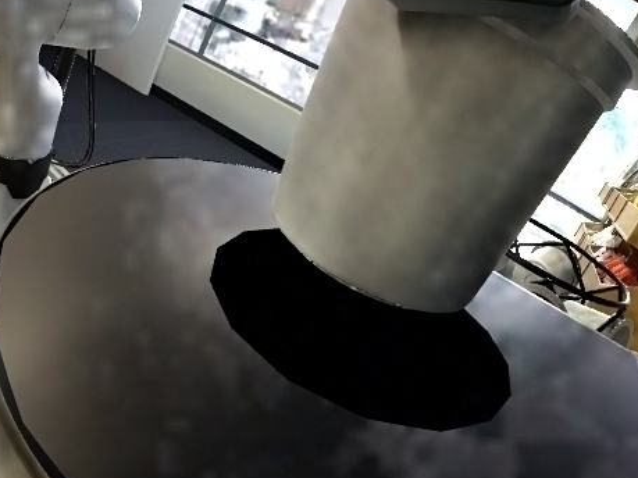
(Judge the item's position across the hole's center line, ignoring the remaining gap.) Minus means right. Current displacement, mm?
4.1 mm
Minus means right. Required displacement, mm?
-4.1 mm
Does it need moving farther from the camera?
Yes.
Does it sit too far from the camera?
No.
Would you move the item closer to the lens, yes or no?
No
